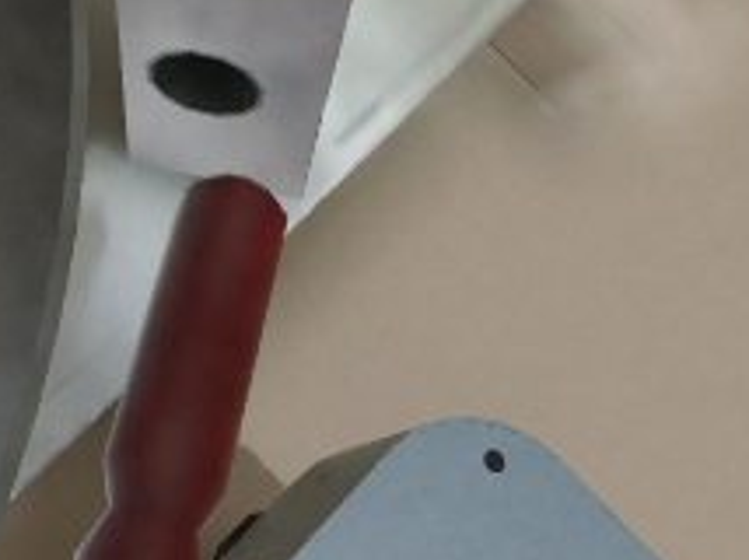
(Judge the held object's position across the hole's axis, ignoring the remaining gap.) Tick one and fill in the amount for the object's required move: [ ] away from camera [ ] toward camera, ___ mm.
Toward camera, 2.5 mm
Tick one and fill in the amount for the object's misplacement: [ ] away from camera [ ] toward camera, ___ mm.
Away from camera, 2.5 mm
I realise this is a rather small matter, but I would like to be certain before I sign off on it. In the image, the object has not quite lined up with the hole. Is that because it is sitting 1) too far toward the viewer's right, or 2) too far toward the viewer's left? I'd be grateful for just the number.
1
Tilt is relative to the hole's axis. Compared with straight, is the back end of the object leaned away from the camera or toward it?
Toward the camera
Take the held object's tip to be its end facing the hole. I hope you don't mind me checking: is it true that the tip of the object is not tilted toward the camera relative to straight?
Yes
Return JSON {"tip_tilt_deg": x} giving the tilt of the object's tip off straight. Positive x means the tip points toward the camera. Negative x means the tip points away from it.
{"tip_tilt_deg": -5}
